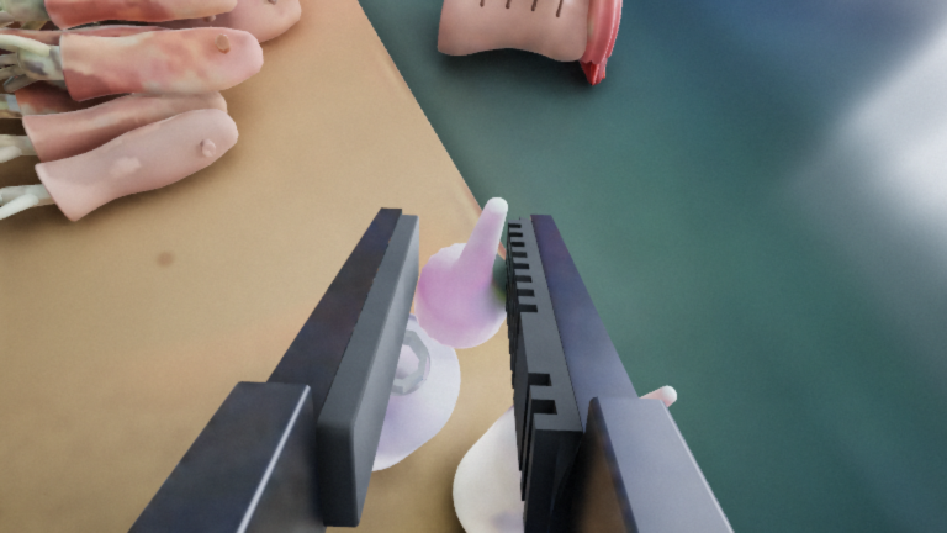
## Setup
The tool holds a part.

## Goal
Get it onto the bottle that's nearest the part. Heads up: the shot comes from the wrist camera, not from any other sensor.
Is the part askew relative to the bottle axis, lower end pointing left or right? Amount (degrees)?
left, 1°
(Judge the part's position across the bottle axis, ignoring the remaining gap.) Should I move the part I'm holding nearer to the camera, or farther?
I should move it nearer.
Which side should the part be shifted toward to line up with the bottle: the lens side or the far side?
the lens side
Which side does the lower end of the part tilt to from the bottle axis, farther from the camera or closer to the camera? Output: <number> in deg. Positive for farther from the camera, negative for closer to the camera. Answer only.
-1
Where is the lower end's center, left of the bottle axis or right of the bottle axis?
right
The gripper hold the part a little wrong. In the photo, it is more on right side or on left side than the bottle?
Right side
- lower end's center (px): (458, 306)
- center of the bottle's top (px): (397, 356)
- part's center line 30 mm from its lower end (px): (487, 222)
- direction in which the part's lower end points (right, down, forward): [-0.16, 0.44, 0.88]
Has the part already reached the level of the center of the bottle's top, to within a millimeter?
no
